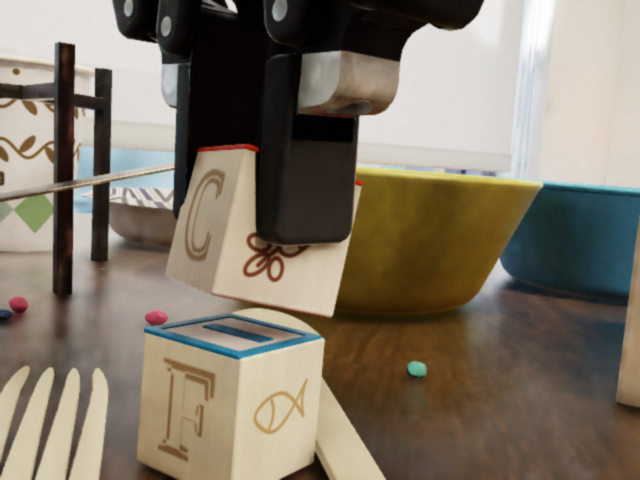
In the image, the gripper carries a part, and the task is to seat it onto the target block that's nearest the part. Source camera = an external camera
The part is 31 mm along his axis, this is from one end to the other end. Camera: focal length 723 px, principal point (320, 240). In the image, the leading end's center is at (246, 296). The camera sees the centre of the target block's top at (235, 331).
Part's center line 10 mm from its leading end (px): (256, 252)
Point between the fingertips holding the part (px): (256, 232)
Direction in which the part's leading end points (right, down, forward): [-0.23, 0.97, -0.03]
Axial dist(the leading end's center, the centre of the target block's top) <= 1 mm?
No
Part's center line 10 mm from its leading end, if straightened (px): (249, 252)
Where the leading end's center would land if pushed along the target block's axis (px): (243, 329)
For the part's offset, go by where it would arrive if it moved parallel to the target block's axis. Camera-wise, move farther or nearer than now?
Nearer
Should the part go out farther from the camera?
No
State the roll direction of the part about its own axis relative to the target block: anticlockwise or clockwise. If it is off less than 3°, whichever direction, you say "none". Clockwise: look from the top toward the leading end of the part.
Clockwise
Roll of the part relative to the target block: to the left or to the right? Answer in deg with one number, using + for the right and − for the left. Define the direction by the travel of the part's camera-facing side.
-24
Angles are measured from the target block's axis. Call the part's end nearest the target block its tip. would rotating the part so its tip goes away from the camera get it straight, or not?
yes
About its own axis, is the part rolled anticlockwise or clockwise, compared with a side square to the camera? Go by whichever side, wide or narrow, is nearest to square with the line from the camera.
Anticlockwise
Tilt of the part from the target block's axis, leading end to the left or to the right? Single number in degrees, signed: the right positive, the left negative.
-10
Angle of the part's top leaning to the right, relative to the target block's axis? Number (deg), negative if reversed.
+10
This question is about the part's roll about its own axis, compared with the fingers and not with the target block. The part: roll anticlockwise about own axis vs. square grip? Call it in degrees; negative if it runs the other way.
-11
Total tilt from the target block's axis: 12°
